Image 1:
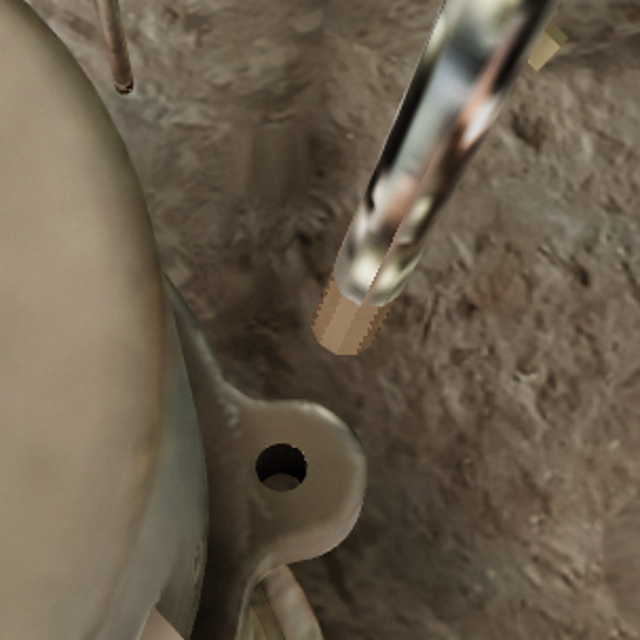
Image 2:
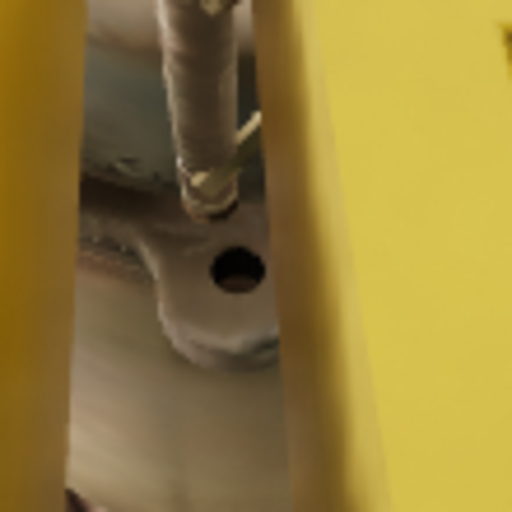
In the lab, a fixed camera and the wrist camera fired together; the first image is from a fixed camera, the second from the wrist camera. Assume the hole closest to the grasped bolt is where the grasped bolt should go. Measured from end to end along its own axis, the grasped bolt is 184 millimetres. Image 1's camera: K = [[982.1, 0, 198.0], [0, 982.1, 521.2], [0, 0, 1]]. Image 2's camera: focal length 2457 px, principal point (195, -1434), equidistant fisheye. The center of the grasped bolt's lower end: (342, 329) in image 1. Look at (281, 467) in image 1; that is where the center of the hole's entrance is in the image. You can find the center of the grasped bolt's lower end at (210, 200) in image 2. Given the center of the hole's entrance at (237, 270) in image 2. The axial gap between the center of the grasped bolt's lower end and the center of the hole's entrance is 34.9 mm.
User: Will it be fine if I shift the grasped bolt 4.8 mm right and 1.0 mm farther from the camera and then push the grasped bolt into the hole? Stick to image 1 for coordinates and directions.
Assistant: Not yet. That move goes the wrong way. Tilt the grasped bolt's tail end 10 deg left and 3 deg closer to the camera, pivoting on its leading end. Shift the grasped bolt 4.8 mm left and 1.0 mm farther from the camera. Then push it straight in.
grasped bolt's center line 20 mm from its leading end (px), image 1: (422, 161)
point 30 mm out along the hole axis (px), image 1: (283, 344)
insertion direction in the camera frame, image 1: [0.07, 0.30, 0.95]
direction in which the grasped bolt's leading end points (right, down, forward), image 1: [-0.11, 0.33, 0.94]
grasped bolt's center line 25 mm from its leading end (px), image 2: (206, 153)
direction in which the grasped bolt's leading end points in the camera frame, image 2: [0.02, 0.75, 0.67]
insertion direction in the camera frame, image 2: [0.03, 0.86, 0.51]
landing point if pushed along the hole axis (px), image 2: (219, 306)
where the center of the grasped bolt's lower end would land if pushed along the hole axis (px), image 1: (322, 478)

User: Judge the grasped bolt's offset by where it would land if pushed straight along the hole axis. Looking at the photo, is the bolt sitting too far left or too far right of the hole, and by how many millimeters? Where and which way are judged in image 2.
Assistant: Too far left, 2.3 mm

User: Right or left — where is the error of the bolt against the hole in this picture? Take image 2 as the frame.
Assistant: Left
